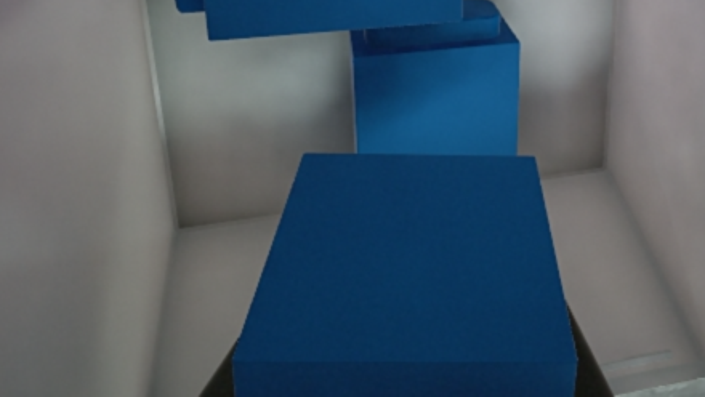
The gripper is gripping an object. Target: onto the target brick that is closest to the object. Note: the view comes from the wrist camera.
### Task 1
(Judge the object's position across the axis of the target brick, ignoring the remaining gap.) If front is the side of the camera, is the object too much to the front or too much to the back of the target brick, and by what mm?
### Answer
Too much to the front, 2.5 mm.

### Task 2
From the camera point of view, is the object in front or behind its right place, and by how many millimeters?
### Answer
In front, 2.5 mm

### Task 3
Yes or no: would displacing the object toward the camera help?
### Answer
No

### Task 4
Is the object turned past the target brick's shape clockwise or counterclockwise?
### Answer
clockwise

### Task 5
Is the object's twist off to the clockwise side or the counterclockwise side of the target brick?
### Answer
clockwise

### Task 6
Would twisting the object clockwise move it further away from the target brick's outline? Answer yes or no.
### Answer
Yes

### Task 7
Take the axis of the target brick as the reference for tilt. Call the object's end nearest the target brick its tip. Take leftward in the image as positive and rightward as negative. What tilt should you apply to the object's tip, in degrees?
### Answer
11°

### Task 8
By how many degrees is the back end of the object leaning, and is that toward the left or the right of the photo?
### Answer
11°, toward the left.

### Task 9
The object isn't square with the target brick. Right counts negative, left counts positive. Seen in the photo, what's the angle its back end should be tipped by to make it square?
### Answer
-11°

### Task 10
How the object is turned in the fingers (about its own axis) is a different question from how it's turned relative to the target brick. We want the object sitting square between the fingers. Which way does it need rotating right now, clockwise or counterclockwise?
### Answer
It needs rotating counterclockwise, by 2°.

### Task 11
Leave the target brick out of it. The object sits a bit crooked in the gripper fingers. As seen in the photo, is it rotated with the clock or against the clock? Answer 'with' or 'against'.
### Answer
with

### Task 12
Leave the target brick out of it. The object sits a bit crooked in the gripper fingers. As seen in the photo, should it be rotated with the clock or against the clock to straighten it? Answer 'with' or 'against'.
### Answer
against

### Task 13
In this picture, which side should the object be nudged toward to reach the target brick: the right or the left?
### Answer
It should be nudged toward the right.

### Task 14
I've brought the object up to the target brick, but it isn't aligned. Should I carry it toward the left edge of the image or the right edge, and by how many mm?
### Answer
The right edge, 8.7 mm
